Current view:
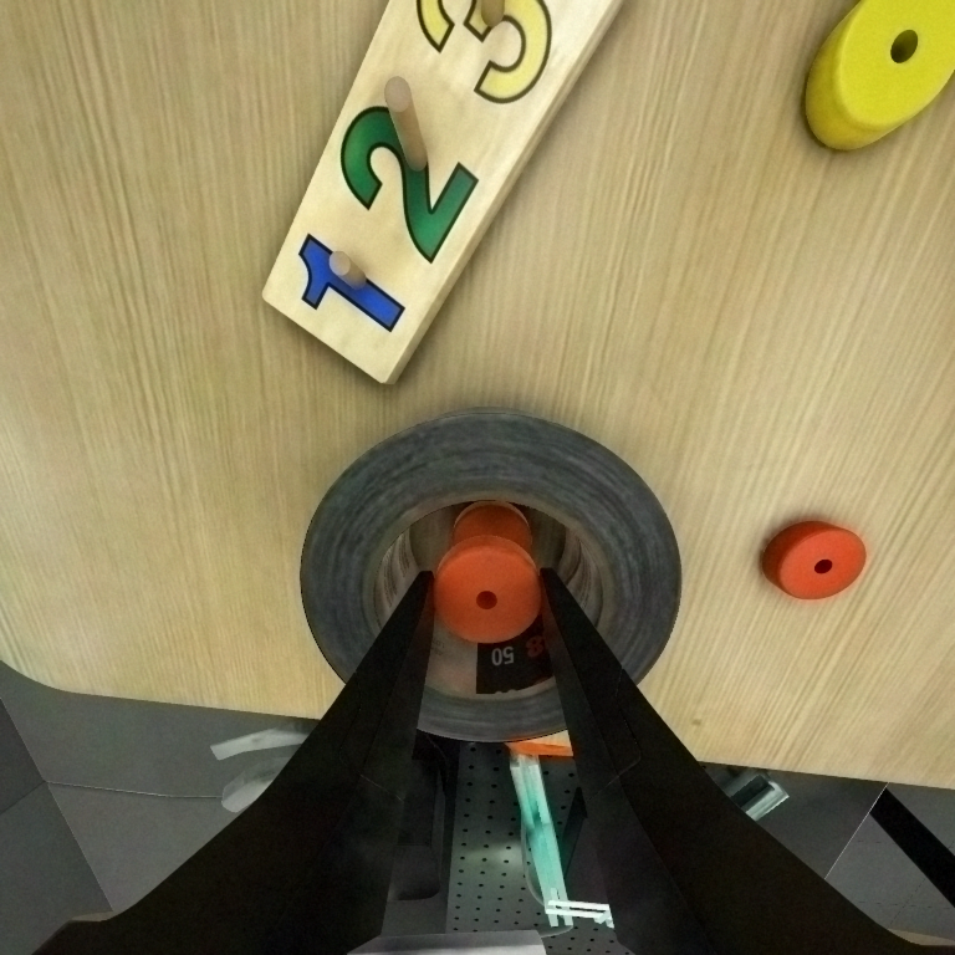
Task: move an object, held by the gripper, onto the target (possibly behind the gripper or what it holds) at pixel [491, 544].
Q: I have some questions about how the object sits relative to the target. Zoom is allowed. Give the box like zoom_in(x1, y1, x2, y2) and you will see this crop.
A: zoom_in(380, 450, 590, 660)
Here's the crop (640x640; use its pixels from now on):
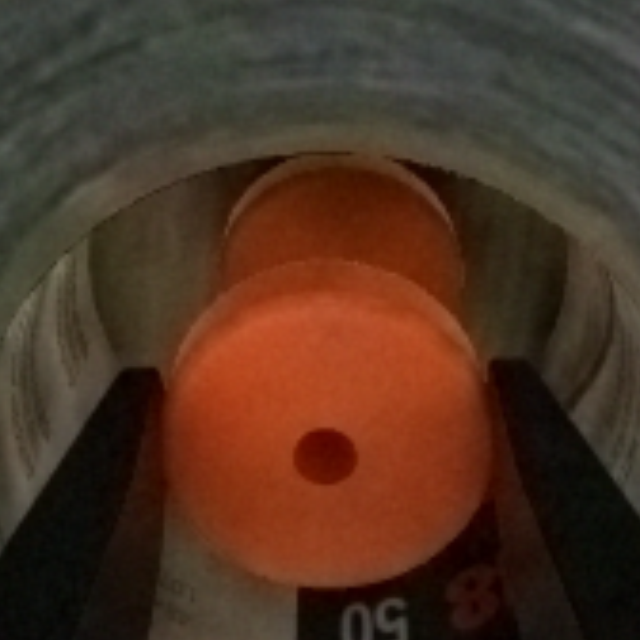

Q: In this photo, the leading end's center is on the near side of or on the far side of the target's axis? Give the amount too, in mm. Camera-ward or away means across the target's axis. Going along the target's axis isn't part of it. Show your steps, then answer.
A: Leading end at (325, 398), target at (339, 286)
Gap along the axis ≈ 27.8 mm
Pushed straight on, it lands at (325, 284)
Its miss has a component of 1.3 px to the near side
Scale that way ≈ 6.01 px/mm
Offset = 1.3 / 6.01 = 0.2 mm
Answer: 0.2 mm to the near side

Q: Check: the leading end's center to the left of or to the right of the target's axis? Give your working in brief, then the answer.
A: Leading end at (325, 398), target at (339, 286)
Gap along the axis ≈ 27.8 mm
Pushed straight on, it lands at (325, 284)
Its miss has a component of 14.2 px left
Scale that way ≈ 6.72 px/mm
Offset = 14.2 / 6.72 = 2.1 mm
Answer: left

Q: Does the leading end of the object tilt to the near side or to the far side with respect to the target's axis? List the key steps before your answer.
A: If it were straight, the object would be seen about 35° from end-on
It's seen about 32° from end-on
Its rear end leans 35 - 32 = 3° to the near side, so its leading end points to the far side
Answer: far side
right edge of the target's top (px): (465, 284)
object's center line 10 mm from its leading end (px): (326, 451)
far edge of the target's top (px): (341, 393)
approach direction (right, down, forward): [0.03, -0.27, 0.96]
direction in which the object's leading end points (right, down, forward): [0.03, -0.22, 0.98]
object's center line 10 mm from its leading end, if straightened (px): (326, 455)
